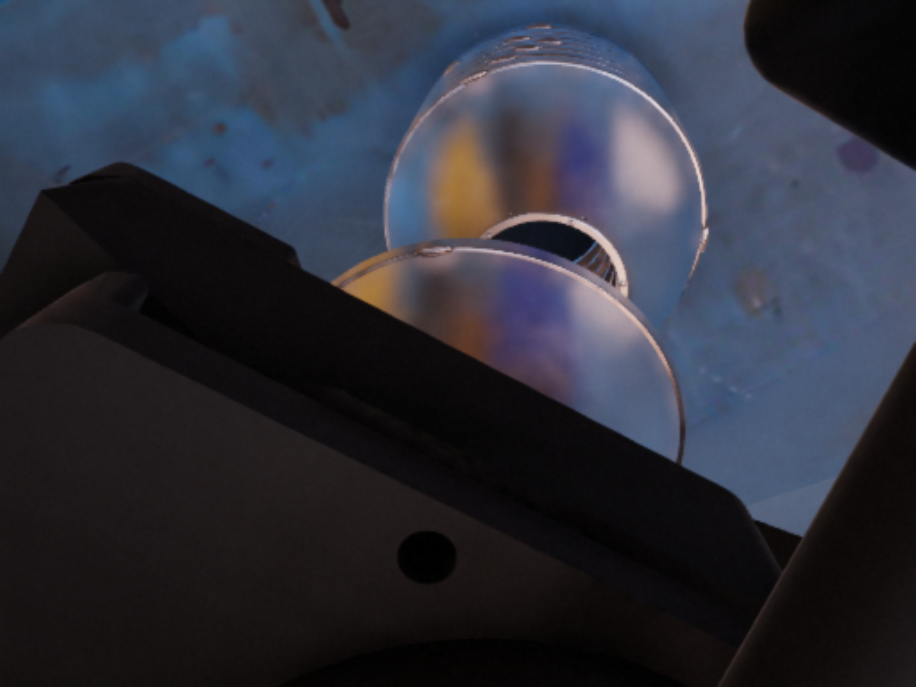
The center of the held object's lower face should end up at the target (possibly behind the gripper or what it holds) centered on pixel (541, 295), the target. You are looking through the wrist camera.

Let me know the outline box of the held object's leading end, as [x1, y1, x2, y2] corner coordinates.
[277, 236, 686, 577]

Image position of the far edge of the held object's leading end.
(466, 576)

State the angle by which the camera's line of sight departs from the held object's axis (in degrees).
36°

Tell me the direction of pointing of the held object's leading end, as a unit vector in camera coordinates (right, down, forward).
[0.12, -0.51, 0.85]

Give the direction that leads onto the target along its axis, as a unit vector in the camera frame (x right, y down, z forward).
[0.08, -0.42, 0.91]

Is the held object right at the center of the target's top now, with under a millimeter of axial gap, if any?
no

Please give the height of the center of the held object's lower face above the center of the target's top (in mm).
18 mm

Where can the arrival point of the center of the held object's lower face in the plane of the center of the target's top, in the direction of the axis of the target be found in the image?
(483, 377)

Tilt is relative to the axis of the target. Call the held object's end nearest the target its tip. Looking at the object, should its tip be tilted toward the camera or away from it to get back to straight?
away

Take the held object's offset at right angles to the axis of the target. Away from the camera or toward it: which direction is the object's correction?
Toward the camera.

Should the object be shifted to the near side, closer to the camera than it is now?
Yes
